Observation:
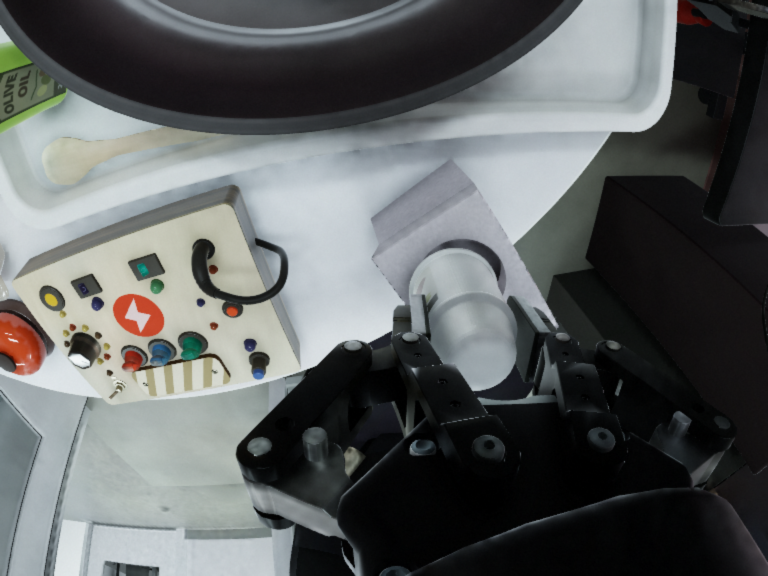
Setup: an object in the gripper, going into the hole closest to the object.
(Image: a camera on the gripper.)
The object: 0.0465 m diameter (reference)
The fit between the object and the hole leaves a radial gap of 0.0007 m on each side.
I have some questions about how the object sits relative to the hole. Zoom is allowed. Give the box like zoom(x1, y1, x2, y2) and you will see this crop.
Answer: zoom(400, 160, 610, 370)
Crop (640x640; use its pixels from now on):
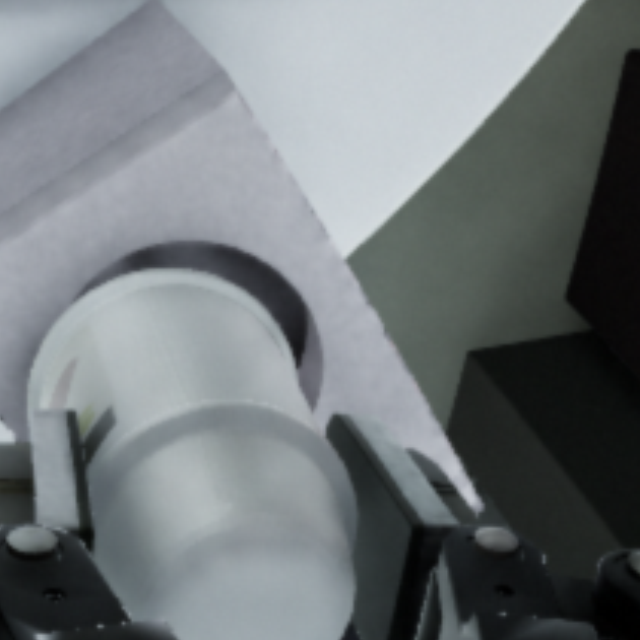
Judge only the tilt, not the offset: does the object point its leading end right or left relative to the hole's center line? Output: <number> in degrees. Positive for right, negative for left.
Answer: -7
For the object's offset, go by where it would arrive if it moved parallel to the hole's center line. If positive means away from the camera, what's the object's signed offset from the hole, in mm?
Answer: +2 mm
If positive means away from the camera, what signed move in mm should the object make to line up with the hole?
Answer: -2 mm
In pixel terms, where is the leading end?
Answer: [163, 398]
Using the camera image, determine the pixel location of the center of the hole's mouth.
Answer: [188, 373]
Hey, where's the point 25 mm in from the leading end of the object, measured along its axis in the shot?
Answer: [187, 459]
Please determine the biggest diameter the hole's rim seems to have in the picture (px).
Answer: 272
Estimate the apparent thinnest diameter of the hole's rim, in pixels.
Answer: 253
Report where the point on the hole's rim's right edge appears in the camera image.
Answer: [323, 361]
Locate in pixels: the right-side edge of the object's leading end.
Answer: [295, 380]
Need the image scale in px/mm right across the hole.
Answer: 5.7
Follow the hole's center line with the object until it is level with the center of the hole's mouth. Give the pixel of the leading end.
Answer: [162, 385]
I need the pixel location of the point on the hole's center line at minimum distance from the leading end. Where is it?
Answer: [189, 386]
